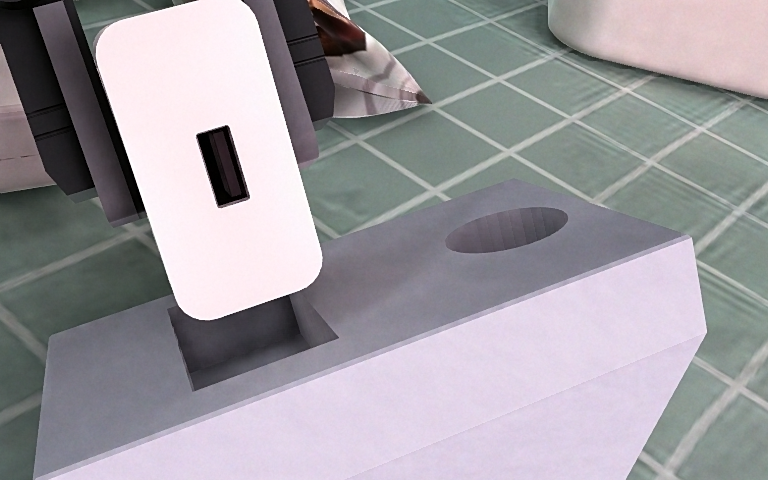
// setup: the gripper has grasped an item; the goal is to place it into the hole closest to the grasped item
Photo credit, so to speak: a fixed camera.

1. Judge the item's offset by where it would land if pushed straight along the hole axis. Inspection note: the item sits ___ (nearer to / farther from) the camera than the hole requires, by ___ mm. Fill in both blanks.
Farther from, 2.7 mm
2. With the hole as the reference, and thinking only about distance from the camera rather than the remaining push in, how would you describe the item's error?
Further from the camera than the target
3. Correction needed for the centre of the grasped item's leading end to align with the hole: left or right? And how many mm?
Left, 1.8 mm
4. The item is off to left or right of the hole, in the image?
Right
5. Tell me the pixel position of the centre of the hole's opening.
[243, 321]
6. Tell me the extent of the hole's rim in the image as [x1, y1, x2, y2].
[166, 269, 339, 392]
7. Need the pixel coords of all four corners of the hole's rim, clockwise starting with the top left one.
[166, 308], [281, 269], [339, 338], [192, 392]
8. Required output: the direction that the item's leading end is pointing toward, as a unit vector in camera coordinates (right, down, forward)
[0.24, 0.93, 0.29]
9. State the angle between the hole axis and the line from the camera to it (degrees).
71 degrees
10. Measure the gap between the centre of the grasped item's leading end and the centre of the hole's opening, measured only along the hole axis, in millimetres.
9.6 mm
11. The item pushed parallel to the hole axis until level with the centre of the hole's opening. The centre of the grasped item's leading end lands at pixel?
[250, 314]
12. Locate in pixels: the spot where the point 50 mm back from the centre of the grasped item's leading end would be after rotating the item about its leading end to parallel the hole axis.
[154, 12]
